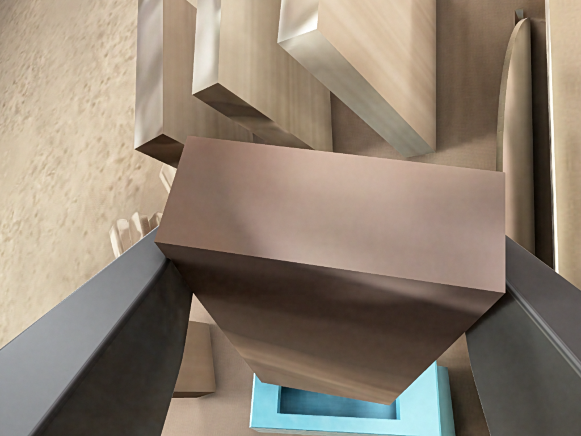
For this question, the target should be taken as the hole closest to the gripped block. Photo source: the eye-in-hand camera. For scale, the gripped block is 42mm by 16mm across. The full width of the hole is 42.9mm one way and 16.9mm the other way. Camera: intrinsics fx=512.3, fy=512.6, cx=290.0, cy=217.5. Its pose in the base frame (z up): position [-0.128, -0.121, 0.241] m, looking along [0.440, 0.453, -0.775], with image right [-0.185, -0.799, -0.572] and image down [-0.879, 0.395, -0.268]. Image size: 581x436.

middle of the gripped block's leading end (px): (328, 368)
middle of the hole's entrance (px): (338, 391)
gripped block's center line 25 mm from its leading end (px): (328, 353)
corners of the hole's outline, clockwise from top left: (279, 364), (398, 369), (400, 419), (276, 413)
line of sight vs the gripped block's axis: 9°
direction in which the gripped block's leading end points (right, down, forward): [0.06, 0.44, 0.90]
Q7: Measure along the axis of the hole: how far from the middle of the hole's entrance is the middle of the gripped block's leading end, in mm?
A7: Unclear from nearly end-on: about 13 to 33 mm. A look from the side would help.
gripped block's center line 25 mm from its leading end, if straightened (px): (327, 353)
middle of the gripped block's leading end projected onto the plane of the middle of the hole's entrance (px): (328, 376)
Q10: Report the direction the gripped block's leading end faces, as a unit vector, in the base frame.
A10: [0.00, 0.53, -0.85]
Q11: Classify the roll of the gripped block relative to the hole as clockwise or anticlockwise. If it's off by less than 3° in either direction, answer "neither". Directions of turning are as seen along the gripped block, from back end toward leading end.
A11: clockwise
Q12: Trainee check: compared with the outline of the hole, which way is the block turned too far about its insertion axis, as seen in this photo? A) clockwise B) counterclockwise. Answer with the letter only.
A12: A
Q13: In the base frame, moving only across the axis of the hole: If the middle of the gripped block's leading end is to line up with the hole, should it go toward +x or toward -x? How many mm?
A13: 6 mm -x
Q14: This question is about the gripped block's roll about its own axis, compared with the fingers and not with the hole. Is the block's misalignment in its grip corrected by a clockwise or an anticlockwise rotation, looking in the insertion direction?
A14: Anticlockwise
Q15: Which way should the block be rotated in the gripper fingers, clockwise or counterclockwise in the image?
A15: Counterclockwise
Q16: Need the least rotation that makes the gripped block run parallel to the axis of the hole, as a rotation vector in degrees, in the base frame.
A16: [0, 0, 0]
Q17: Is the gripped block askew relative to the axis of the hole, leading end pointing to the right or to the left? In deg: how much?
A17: 0°
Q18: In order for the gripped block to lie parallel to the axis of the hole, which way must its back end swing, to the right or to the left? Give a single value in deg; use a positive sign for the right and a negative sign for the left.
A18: 0
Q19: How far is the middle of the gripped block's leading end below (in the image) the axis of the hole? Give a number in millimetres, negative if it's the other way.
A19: -5
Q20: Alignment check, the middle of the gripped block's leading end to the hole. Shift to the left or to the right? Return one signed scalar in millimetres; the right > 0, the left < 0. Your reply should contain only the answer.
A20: +3
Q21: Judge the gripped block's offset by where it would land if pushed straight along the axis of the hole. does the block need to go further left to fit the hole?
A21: no
